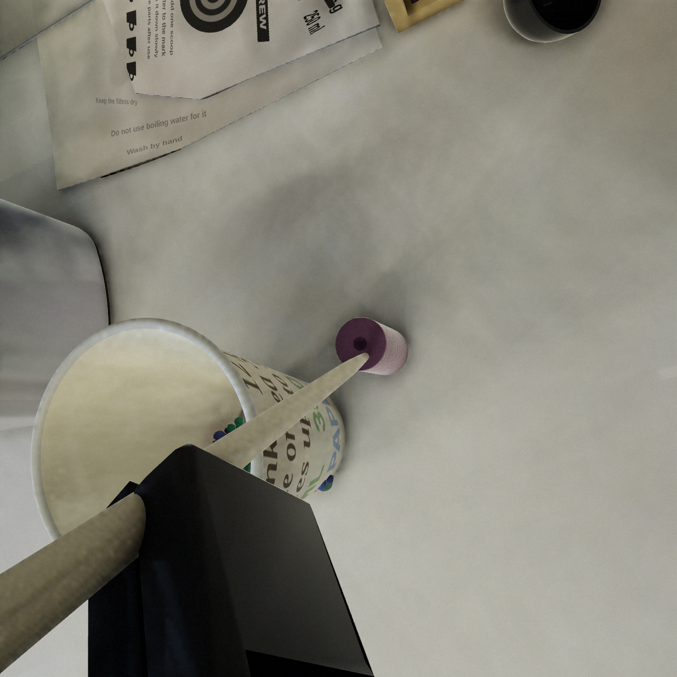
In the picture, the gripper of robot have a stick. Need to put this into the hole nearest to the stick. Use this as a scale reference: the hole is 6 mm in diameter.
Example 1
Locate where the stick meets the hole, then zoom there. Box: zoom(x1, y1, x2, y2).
zoom(330, 290, 430, 390)
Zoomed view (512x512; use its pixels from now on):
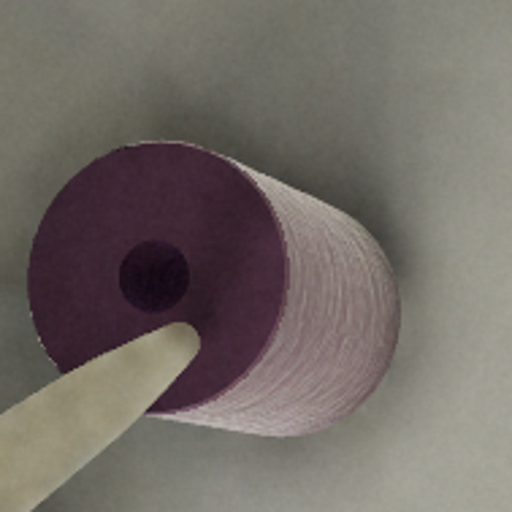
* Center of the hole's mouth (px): (153, 276)
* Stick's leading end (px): (180, 342)
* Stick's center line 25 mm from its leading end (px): (137, 373)
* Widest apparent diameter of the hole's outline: 75 px
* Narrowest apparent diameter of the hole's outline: 70 px
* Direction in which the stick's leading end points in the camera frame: [0.17, -0.06, 0.98]
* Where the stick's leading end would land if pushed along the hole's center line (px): (192, 345)

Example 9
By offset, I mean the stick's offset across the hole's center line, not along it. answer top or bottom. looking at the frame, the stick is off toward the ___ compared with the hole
bottom

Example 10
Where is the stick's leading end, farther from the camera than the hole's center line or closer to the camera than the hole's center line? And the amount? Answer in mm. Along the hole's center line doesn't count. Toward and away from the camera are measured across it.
4.8 mm closer

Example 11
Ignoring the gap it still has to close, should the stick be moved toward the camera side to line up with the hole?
No

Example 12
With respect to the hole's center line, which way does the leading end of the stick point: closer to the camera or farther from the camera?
Farther
